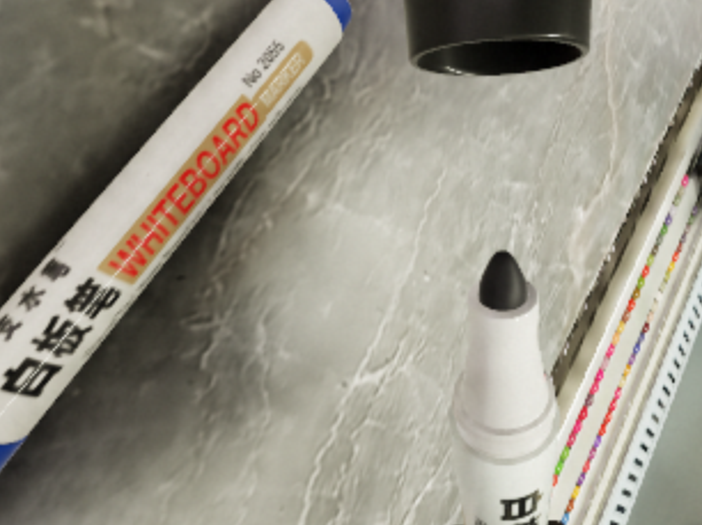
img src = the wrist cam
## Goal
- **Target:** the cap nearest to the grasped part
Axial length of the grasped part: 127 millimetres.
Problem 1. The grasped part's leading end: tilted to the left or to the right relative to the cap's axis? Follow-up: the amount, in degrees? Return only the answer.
Right, 1°

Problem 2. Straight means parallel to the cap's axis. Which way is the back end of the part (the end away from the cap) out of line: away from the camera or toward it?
Away from the camera

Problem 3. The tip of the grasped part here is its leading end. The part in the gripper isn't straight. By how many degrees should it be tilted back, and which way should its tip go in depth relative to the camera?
21°, tip away from the camera
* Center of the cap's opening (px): (498,60)
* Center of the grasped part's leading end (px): (502,252)
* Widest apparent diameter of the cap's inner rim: 158 px
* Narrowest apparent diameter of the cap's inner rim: 32 px
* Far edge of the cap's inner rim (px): (498,74)
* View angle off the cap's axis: 80°
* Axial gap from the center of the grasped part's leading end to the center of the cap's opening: 15.3 mm
